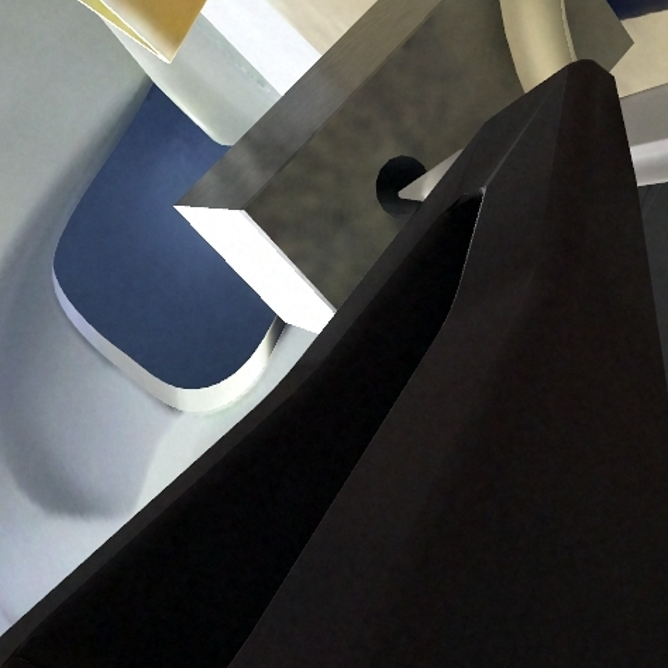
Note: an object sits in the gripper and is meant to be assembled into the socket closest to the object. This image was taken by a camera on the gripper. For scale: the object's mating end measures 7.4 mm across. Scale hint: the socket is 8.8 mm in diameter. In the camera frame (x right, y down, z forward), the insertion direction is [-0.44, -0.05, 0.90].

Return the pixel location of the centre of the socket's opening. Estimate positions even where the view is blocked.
(403, 187)

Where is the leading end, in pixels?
(401, 194)

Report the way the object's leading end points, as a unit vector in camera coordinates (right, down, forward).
[-0.36, 0.06, 0.93]

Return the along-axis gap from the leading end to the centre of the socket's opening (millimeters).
2.9 mm

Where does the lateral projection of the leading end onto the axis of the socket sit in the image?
(414, 187)

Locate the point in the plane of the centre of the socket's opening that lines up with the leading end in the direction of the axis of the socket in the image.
(391, 194)

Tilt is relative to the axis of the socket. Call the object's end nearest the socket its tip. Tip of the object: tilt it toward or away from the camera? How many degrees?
Toward, 5°

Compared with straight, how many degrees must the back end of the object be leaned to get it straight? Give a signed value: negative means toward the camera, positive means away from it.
+5°

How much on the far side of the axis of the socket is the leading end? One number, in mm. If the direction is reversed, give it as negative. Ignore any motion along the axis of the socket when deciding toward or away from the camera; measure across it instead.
-2.0

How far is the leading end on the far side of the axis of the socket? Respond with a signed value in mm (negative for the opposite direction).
-2.0

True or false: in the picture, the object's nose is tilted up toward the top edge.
False
